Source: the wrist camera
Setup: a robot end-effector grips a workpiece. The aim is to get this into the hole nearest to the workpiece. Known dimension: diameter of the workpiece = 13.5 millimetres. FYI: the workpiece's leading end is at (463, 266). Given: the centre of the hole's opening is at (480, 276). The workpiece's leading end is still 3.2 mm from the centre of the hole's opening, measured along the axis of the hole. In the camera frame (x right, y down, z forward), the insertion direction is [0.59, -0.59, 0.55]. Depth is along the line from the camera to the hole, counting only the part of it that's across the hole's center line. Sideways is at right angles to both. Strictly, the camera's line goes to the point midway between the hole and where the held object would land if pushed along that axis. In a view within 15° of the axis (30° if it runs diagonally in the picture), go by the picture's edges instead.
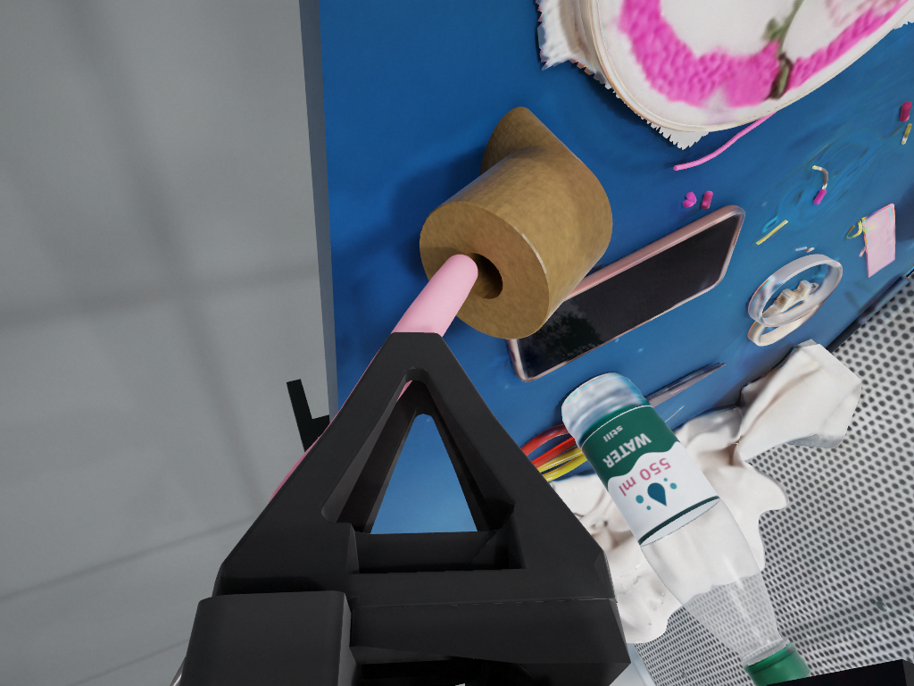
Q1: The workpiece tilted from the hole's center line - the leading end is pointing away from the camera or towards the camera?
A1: Away
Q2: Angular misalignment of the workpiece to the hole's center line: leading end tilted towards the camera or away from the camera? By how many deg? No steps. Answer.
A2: Away, 5 deg
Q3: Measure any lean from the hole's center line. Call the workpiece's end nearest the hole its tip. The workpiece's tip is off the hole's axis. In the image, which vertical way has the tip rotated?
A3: Up
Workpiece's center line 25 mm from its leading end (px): (431, 314)
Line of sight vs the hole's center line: 49 deg
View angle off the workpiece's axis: 46 deg
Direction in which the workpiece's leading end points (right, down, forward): [0.42, -0.68, 0.60]
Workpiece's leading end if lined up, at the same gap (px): (474, 281)
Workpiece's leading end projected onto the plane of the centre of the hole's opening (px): (469, 262)
